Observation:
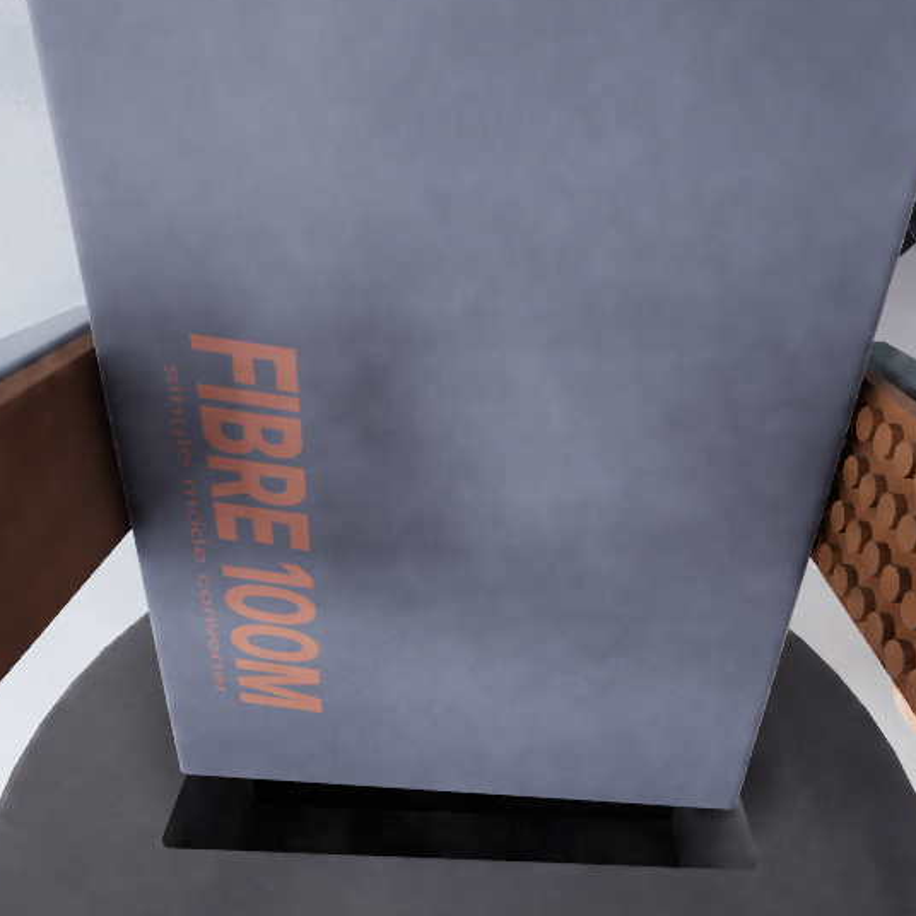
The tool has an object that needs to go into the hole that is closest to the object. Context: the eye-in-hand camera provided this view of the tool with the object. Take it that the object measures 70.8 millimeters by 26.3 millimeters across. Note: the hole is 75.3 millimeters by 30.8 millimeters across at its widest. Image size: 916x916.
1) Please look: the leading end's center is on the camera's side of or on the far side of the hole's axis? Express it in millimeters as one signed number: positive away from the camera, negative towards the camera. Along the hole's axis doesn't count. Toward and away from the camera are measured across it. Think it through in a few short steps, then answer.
Leading end at (461, 717), hole at (462, 757)
Gap along the axis ≈ 4.9 mm
Pushed straight in, it lands at (460, 740)
Its miss has a component of 17.3 px away from the camera
Scale that way ≈ 5.72 px/mm
Offset = 17.3 / 5.72 = 3.0 mm
Answer: 3.0
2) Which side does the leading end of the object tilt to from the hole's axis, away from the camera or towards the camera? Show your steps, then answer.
Leading end at (461, 717)
50 mm back along its center line: (475, 375)
If it were straight, that would be at (465, 392)
The difference has a component of 19.6 px away from the camera
At about 4.1 px/mm, that's 19.6 / 4.1 = 4.8 mm
Its rear end leans asin(4.8 / 50) = 6° that way, so its leading end points towards the camera
Answer: towards
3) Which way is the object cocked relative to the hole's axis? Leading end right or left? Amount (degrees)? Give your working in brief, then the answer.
Leading end at (461, 717)
50 mm back along its center line: (475, 375)
If it were straight, that would be at (465, 392)
The difference has a component of 10.3 px right
At about 9.42 px/mm, that's 10.3 / 9.42 = 1.1 mm
Its rear end leans asin(1.1 / 50) = 1° that way, so its leading end points left
Answer: left, 1 degree
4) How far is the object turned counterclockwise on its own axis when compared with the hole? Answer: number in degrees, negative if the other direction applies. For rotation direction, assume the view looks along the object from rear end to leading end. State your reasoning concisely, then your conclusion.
Across its leading end, its midline runs from (211, 701) to (715, 733)
Matched to the hole, that would run from (209, 705) to (714, 729)
So it's rolled about 1° clockwise
Answer: -1
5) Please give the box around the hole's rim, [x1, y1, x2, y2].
[158, 668, 762, 870]
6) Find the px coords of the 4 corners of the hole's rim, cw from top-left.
(226, 668), (708, 685), (762, 870), (158, 847)
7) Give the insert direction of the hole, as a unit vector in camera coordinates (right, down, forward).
[-0.01, 0.82, 0.58]
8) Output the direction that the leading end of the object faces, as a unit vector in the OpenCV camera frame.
[-0.03, 0.87, 0.50]
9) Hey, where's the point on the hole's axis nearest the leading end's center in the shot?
(462, 734)
